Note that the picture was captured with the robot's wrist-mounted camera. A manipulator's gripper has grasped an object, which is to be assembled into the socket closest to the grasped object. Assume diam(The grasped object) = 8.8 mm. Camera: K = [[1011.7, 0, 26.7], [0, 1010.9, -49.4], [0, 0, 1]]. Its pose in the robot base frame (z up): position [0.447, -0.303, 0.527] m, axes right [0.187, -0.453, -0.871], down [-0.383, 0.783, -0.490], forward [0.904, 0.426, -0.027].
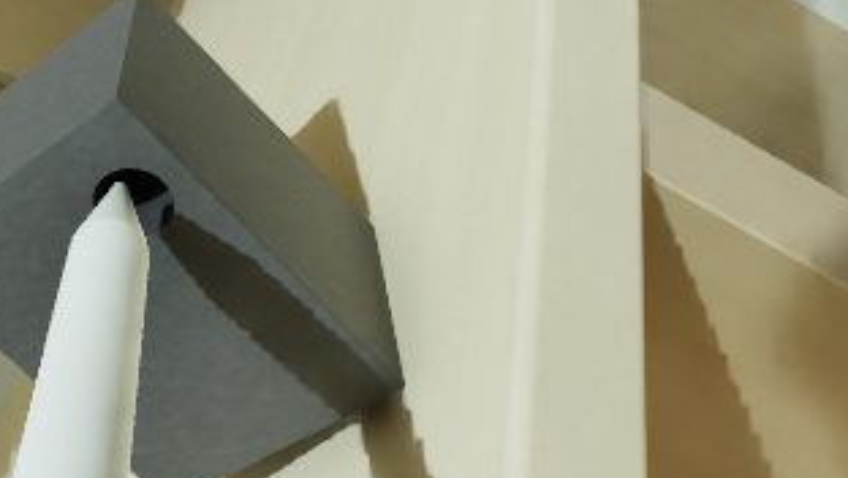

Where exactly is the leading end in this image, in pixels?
(120, 187)
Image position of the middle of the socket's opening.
(133, 202)
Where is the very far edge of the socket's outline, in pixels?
(128, 235)
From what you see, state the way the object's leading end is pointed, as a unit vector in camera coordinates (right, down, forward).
[0.16, -0.22, 0.96]
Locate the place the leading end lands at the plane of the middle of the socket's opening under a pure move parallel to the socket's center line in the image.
(121, 180)
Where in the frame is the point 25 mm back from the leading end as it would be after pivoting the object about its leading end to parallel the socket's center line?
(96, 327)
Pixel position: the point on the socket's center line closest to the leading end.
(132, 209)
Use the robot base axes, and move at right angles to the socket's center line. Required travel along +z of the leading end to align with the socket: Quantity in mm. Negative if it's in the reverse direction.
-3
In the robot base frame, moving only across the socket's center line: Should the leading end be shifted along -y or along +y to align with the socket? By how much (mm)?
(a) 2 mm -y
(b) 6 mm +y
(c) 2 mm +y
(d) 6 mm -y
c
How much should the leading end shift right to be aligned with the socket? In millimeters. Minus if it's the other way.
2
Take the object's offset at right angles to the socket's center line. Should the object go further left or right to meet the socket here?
right
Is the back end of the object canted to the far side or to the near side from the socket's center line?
near side
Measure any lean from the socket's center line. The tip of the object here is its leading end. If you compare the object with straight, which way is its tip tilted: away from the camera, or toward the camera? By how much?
Away from the camera, 10 degrees
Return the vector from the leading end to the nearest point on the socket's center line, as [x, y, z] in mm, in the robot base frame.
[0.0, 2.1, -2.9]
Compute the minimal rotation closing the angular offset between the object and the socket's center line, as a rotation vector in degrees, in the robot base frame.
[0, -4, -10]
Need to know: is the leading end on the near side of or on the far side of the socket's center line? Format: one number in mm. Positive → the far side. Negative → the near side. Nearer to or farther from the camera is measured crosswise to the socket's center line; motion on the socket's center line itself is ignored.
-3
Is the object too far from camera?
No
